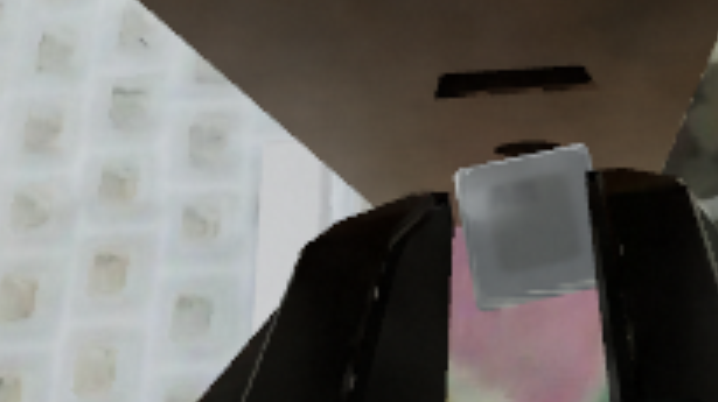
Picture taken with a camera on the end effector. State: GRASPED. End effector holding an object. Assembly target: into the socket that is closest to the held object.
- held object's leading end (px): (518, 152)
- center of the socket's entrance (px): (514, 82)
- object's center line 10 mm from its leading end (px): (536, 240)
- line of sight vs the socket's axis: 73.5°
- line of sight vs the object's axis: 81.2°
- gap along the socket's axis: 8.3 mm
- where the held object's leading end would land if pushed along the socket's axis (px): (515, 83)
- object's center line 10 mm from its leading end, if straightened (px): (522, 242)
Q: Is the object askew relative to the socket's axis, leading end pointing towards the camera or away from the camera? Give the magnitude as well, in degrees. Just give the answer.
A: towards, 3.4°
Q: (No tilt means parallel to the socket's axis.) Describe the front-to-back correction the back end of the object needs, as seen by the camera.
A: Leaning toward the camera
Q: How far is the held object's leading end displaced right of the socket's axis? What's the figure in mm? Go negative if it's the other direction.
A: 0.1
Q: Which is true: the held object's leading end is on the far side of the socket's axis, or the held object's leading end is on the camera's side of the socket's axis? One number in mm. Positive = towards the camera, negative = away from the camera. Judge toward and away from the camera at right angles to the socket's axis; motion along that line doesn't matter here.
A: -0.6
